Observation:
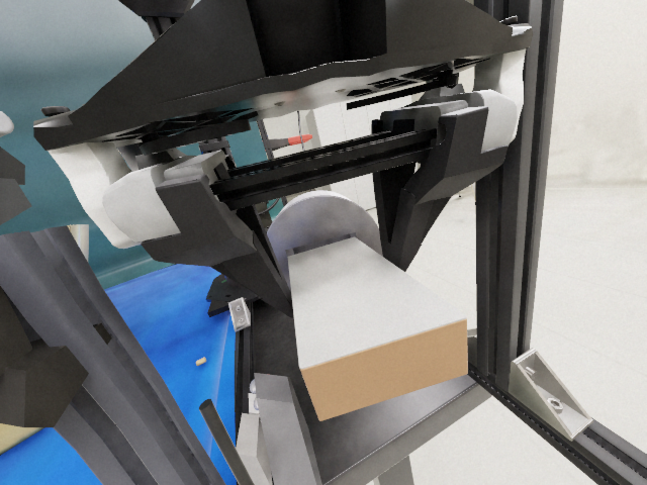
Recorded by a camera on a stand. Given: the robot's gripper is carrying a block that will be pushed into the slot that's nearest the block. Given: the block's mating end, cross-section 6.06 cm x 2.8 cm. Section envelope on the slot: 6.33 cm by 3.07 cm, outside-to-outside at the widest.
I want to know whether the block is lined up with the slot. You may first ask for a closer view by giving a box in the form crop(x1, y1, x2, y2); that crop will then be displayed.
crop(180, 180, 460, 460)
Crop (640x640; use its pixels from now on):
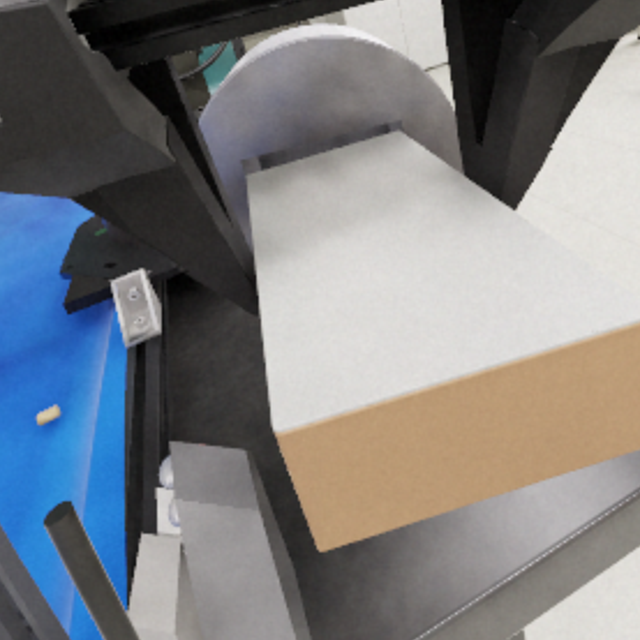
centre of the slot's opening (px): (330, 175)
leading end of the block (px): (332, 185)
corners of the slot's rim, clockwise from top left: (240, 160), (401, 119), (415, 190), (262, 228)
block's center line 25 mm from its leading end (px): (347, 212)
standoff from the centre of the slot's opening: 5.7 mm
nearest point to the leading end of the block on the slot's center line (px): (331, 181)
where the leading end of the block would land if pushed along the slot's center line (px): (331, 179)
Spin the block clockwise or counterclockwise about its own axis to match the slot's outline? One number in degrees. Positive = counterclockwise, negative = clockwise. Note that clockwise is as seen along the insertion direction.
+0.1
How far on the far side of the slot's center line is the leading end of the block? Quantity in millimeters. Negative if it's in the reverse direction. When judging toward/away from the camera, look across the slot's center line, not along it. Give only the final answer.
+1.7
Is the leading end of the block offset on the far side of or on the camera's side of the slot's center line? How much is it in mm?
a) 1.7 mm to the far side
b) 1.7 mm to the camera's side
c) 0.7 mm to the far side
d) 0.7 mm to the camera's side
a
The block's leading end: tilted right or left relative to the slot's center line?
left
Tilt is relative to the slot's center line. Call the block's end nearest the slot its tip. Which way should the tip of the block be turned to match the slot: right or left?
Right
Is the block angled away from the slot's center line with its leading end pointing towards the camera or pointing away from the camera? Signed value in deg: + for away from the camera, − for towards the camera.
+1.2
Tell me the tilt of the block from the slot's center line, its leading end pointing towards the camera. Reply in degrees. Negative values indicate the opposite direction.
-1.2
